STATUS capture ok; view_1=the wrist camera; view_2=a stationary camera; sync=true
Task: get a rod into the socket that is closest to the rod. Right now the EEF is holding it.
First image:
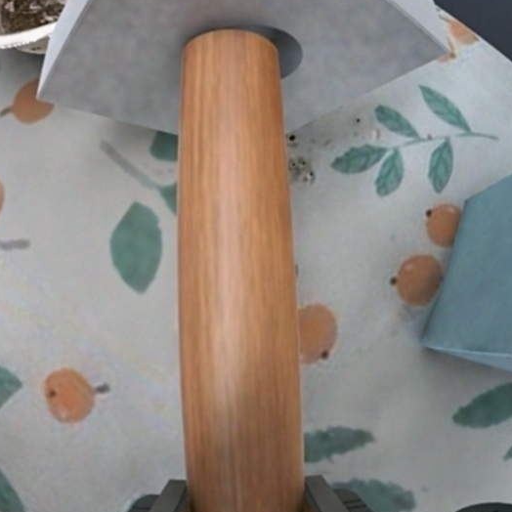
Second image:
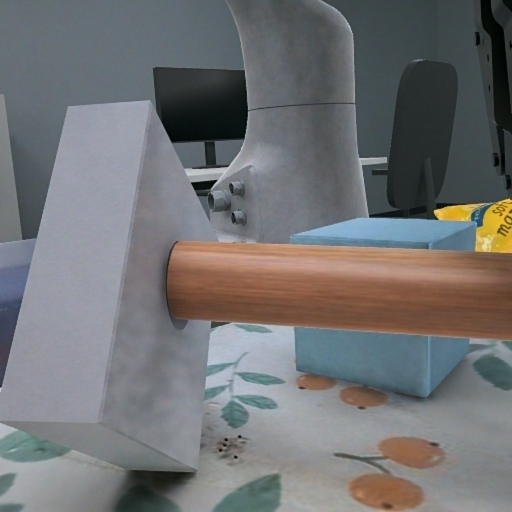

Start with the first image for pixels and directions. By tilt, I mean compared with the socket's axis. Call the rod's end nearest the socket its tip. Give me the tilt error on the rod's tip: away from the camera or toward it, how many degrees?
Toward the camera, 4°
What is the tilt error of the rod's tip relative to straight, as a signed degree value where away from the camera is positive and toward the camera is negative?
-4°
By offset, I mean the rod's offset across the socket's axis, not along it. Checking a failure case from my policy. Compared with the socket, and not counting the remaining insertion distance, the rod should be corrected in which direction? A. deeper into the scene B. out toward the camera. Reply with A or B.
A
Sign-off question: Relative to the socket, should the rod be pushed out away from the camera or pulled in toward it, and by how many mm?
Out away from the camera, 3.3 mm
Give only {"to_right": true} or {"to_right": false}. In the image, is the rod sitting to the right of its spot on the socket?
{"to_right": false}
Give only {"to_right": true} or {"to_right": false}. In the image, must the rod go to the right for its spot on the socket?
{"to_right": true}
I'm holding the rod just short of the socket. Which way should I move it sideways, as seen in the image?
Right.
